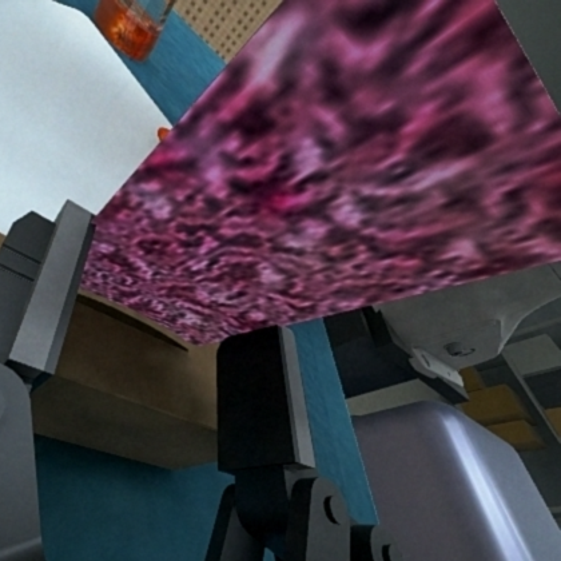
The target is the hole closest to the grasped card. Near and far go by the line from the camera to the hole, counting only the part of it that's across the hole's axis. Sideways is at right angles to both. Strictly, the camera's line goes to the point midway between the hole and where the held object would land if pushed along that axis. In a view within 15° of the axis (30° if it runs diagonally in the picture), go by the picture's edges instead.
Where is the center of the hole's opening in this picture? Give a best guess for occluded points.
[121, 316]
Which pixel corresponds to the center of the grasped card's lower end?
[127, 311]
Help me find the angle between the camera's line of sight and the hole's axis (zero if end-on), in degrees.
45°
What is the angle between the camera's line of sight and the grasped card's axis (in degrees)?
32°
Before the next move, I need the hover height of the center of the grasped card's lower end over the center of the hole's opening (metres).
0.0034 m
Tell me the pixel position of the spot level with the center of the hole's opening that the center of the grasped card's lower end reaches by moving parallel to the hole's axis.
[122, 316]
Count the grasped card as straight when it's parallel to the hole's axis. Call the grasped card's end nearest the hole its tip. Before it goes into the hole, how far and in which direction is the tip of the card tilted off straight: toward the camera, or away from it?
15° away from the camera
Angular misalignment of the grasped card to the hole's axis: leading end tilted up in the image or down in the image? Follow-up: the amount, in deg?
Up, 8°
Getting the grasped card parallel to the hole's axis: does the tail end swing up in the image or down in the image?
Up
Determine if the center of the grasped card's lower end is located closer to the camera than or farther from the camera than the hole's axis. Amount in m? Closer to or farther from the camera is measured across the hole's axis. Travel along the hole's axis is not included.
Farther, 0.0002 m
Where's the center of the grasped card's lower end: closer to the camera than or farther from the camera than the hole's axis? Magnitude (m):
Farther, 0.0002 m
